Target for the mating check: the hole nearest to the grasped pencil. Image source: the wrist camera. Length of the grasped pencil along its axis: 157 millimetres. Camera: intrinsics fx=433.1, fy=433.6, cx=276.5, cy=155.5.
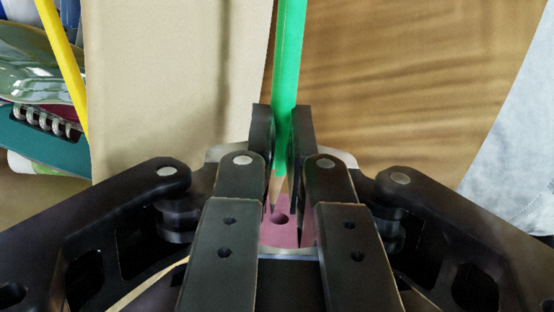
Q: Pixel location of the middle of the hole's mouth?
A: [278, 218]
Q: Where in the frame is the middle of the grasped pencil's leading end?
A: [271, 213]
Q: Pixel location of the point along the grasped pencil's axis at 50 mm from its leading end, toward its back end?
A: [282, 103]
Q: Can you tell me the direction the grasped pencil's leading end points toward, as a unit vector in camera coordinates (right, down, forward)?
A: [-0.08, 0.84, 0.54]
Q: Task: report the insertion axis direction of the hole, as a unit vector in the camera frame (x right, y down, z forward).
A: [-0.07, 0.89, 0.45]
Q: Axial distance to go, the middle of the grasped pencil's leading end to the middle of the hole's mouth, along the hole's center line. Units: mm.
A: 2.0 mm
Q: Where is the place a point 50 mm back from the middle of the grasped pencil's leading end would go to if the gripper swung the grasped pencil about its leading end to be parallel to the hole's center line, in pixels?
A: [281, 97]
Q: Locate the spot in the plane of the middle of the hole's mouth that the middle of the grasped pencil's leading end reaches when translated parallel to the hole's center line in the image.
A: [271, 217]
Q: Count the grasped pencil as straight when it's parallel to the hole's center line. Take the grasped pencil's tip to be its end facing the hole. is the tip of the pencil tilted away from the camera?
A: yes
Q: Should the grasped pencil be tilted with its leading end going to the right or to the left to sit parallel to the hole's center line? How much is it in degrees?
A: right, 1 deg
